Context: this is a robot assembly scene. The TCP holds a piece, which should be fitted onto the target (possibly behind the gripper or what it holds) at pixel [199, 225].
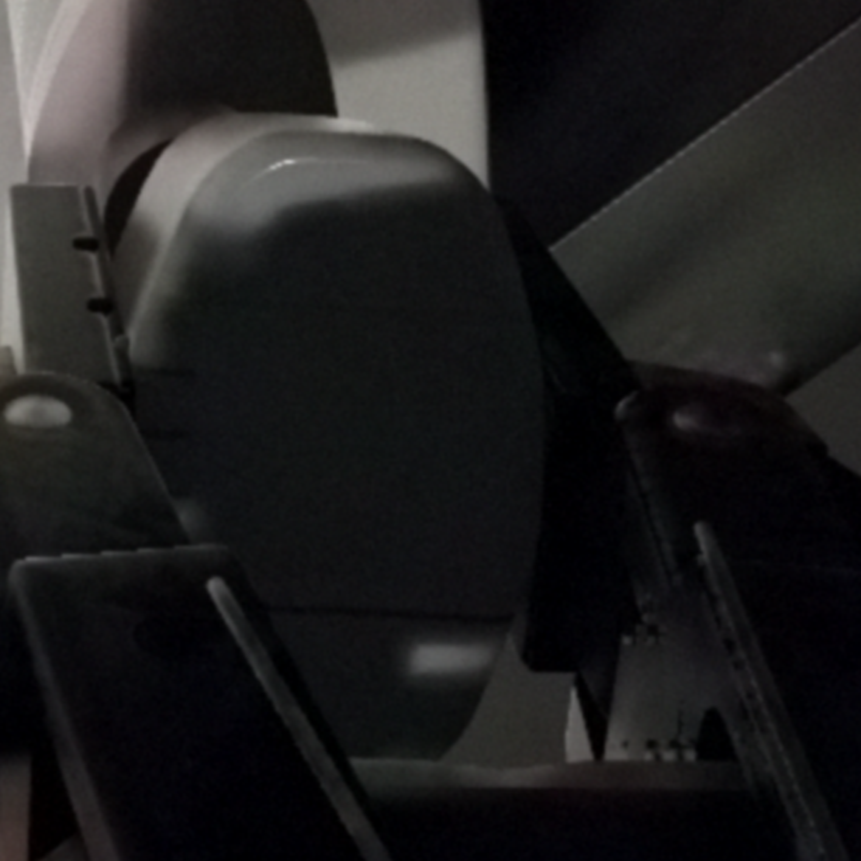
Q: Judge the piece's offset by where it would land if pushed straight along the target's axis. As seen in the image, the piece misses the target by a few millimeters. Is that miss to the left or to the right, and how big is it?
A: To the right, 2 mm
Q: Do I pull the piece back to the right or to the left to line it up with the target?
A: left
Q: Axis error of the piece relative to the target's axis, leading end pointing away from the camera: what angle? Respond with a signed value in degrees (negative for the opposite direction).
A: 12
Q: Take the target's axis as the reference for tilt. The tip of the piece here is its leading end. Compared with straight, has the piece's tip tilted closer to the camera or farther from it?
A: Farther from the camera.
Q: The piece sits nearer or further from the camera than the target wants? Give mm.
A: Further, 4 mm.
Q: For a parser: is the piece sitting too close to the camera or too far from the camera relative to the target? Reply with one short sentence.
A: It is too far from the camera.
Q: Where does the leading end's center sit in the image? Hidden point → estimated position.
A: [278, 398]
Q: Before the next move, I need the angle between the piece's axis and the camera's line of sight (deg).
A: 16
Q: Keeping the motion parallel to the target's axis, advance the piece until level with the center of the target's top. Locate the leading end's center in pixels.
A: [228, 258]
